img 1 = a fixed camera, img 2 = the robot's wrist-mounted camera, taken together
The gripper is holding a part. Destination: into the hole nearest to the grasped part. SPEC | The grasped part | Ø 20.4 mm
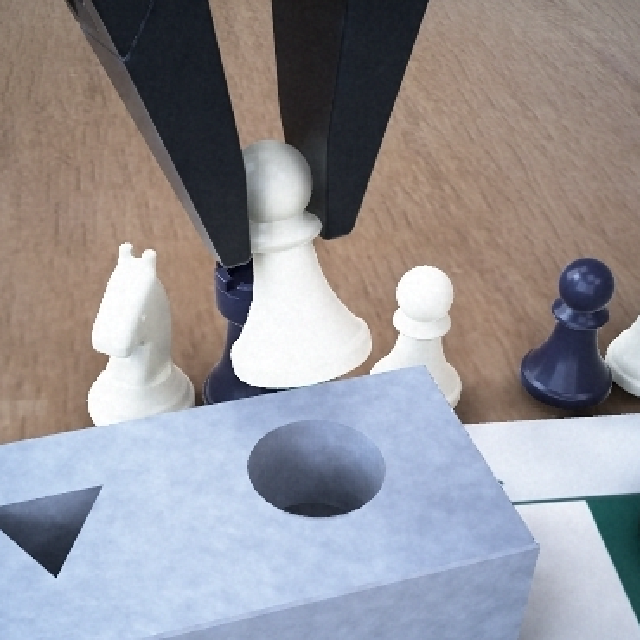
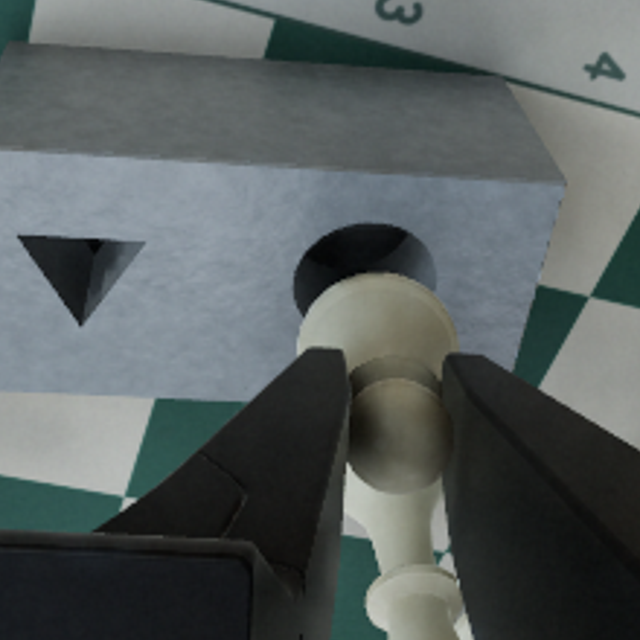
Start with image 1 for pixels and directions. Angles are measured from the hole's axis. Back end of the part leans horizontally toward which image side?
Left
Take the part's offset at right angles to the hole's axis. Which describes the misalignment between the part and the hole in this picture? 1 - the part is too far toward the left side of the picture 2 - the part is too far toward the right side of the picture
1
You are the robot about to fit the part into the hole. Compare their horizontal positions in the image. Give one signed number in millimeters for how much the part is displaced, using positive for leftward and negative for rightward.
+2 mm
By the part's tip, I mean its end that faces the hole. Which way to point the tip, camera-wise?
Away from the camera.
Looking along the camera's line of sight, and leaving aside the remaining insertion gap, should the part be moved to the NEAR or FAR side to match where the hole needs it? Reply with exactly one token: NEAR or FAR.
NEAR
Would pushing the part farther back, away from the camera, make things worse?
Yes
